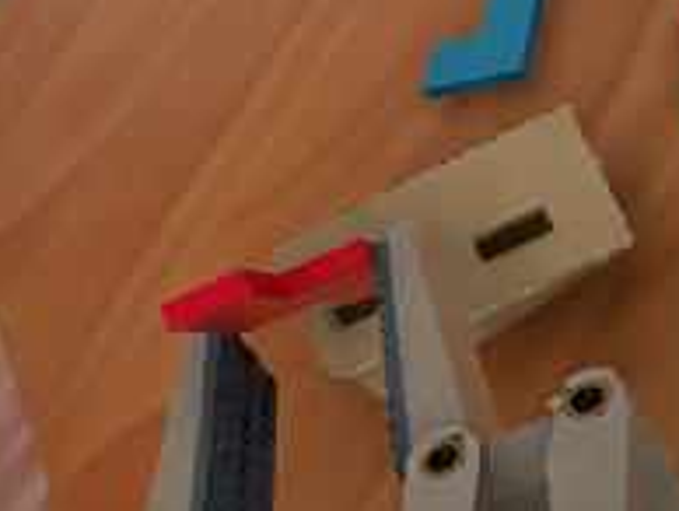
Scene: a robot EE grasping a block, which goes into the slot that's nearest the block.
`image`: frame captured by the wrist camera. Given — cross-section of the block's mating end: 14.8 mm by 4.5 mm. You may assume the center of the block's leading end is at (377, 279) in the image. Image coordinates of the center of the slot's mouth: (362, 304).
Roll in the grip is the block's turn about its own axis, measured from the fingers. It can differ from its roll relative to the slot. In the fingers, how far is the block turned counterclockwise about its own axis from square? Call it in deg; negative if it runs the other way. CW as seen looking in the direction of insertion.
-1

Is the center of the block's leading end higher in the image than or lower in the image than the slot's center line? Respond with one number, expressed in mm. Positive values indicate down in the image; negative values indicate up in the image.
-4.4

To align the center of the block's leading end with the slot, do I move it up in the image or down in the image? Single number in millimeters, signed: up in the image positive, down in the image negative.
-4.4

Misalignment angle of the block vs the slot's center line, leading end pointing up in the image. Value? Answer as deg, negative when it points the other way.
-1

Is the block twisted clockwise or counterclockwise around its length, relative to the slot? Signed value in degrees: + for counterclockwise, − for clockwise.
-3

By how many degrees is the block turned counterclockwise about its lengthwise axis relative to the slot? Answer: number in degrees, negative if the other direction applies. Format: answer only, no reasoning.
-3
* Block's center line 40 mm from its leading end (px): (301, 263)
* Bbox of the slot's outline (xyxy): [322, 276, 402, 333]
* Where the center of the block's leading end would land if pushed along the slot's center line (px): (392, 282)
